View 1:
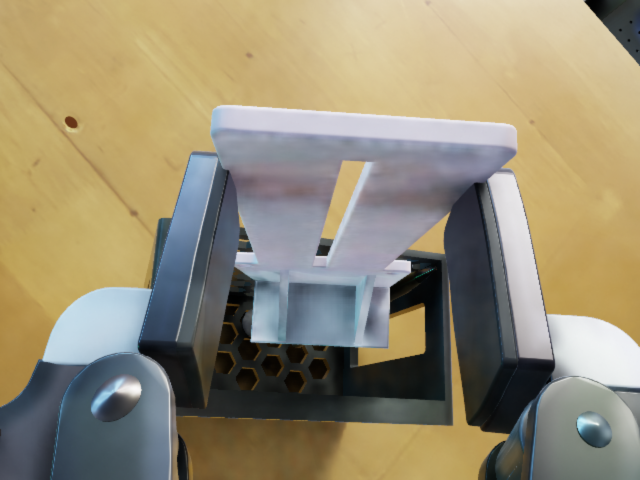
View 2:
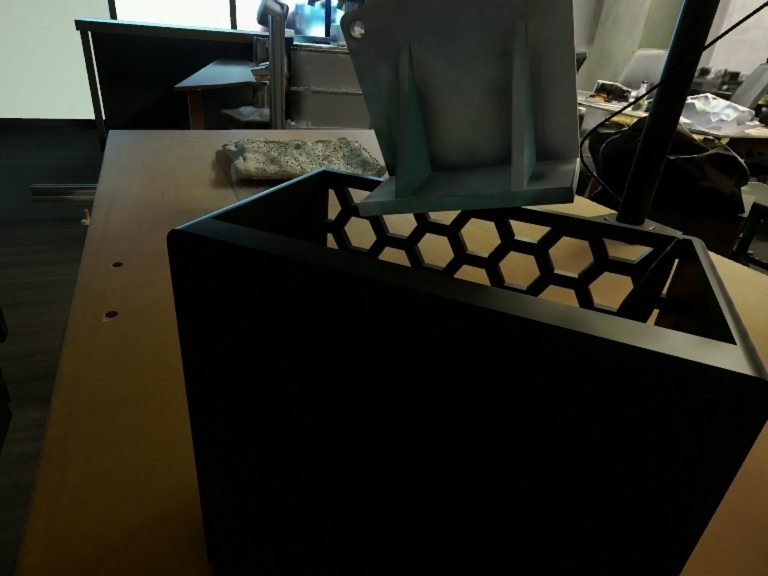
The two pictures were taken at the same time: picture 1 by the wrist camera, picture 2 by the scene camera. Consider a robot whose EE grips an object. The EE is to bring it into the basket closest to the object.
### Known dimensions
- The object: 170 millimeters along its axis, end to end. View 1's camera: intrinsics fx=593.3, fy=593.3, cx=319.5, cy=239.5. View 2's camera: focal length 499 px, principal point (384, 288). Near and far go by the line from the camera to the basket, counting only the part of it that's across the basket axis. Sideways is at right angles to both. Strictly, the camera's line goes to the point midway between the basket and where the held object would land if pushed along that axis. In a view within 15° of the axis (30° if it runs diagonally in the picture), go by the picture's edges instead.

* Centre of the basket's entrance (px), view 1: (313, 316)
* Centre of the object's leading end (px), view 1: (321, 310)
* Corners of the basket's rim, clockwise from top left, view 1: (171, 225), (441, 259), (445, 401), (153, 386)
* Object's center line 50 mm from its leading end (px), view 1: (329, 297)
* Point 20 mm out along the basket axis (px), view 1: (329, 308)
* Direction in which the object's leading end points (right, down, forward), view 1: [-0.05, 0.20, 0.98]
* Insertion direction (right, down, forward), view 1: [-0.31, 0.27, 0.91]
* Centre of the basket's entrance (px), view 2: (464, 229)
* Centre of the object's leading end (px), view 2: (470, 192)
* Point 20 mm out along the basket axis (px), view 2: (475, 158)
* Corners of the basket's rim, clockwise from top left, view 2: (208, 218), (323, 170), (691, 239), (738, 346)
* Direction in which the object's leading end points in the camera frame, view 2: [0.20, 0.87, 0.44]
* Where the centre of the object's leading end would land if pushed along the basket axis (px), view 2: (464, 228)
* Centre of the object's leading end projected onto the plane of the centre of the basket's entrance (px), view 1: (313, 314)
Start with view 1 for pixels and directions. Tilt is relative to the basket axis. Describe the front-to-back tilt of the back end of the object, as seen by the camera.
Leaning toward the camera
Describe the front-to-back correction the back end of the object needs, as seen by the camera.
Leaning away from the camera
